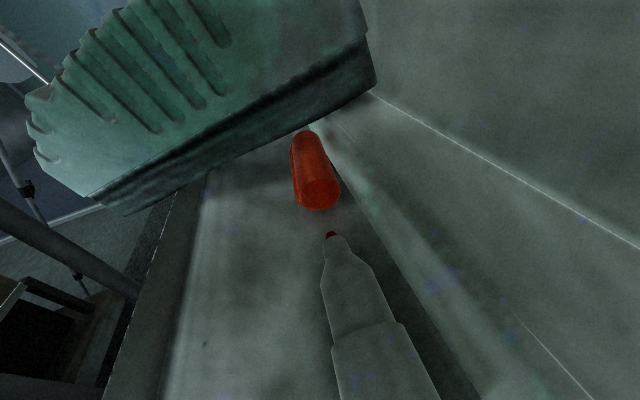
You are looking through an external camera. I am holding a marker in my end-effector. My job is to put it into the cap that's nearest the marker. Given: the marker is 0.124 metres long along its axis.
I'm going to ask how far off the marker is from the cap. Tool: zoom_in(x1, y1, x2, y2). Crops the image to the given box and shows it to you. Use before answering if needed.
zoom_in(230, 130, 420, 320)
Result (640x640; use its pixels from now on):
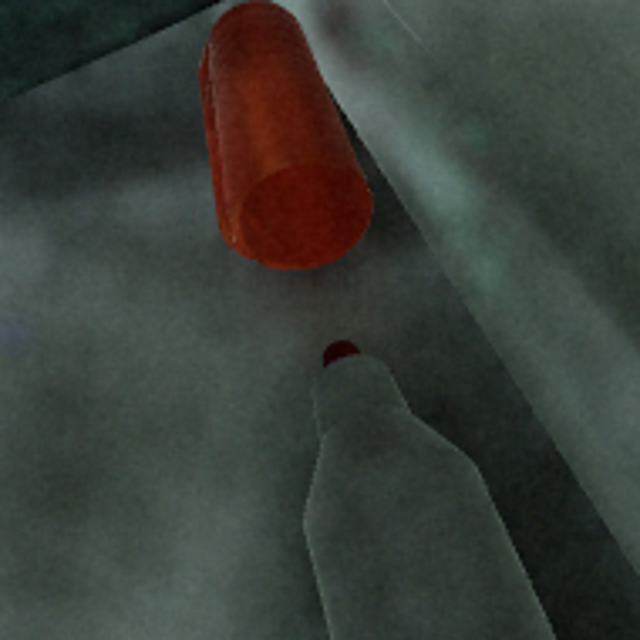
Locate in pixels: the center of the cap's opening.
(302, 217)
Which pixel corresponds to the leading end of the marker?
(337, 347)
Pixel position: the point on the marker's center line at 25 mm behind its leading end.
(433, 623)
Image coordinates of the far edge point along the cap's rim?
(314, 262)
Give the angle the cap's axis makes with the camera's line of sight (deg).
39.7°
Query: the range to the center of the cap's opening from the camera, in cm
8.3 cm
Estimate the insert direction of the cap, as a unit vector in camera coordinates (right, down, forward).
[-0.17, -0.64, 0.75]
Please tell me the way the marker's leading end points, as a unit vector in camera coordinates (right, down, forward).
[-0.22, -0.63, 0.75]
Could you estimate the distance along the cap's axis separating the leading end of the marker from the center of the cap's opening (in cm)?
1.9 cm
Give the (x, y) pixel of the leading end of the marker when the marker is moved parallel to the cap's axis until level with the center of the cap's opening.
(303, 219)
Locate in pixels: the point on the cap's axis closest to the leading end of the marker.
(336, 344)
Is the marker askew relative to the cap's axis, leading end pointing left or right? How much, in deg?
Left, 3.3°
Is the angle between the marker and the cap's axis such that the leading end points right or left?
Left
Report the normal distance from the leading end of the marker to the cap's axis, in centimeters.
0.0 cm
